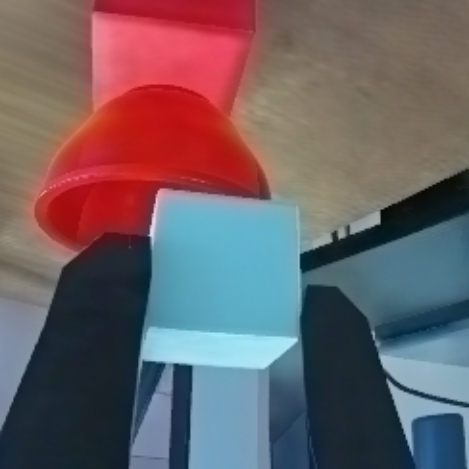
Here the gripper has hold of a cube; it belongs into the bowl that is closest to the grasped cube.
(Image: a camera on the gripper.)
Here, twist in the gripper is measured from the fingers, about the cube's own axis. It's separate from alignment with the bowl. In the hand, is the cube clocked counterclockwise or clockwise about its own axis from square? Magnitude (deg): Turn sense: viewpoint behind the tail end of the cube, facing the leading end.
Clockwise, 2°
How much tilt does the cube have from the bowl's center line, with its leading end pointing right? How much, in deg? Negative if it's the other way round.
0
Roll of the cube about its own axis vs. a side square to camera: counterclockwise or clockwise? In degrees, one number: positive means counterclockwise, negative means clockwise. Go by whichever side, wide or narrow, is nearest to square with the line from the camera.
-9
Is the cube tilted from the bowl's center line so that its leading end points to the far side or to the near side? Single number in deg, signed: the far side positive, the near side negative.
1
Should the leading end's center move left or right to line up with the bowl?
Left
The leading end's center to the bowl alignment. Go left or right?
Left
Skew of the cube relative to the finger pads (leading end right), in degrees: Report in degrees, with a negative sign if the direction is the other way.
0
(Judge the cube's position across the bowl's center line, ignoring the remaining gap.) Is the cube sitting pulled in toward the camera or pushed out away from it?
Pulled in toward the camera, 10.8 mm.
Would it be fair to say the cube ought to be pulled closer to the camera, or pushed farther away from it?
pushed
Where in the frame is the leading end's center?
(217, 223)
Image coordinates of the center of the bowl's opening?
(154, 231)
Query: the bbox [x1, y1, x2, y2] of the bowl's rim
[46, 180, 265, 268]
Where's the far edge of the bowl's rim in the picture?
(156, 268)
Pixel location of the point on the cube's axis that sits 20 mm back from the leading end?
(213, 333)
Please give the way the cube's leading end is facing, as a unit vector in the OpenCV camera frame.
[0.01, -0.83, 0.56]
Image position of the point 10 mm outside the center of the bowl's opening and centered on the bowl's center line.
(150, 280)
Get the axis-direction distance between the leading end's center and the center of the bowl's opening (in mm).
2.2 mm
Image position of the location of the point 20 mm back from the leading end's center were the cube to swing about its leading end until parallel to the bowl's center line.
(213, 334)
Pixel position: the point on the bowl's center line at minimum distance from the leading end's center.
(153, 242)
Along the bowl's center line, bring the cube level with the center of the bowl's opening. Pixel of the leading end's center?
(218, 212)
